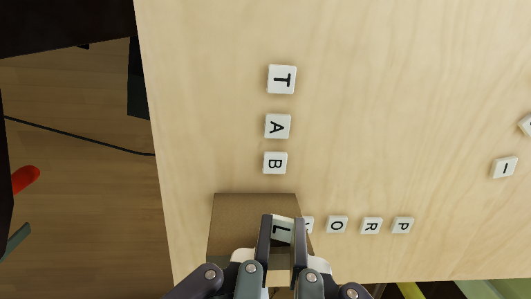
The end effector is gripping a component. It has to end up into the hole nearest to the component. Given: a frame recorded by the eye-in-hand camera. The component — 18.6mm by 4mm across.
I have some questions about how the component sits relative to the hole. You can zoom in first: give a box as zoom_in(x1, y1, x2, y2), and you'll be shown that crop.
zoom_in(220, 199, 320, 299)
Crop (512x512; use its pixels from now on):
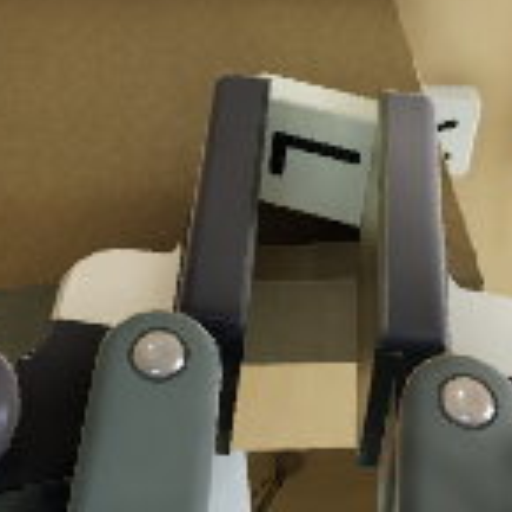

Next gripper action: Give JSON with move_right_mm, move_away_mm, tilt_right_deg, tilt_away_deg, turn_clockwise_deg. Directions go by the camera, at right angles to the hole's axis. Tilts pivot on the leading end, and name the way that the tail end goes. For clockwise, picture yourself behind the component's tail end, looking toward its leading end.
{"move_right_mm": -1.8, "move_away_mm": -0.1, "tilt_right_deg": 0, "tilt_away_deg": 2, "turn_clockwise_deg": -20}

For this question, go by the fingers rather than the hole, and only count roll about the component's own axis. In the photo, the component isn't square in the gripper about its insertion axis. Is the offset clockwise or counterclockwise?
Clockwise
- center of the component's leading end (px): x=309, y=203
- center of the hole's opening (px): x=294, y=215
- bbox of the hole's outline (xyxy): [202, 187, 388, 245]
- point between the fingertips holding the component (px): x=316, y=141
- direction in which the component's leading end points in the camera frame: [-0.07, 0.87, 0.48]
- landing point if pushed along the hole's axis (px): x=307, y=217
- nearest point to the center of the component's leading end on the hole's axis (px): x=296, y=201
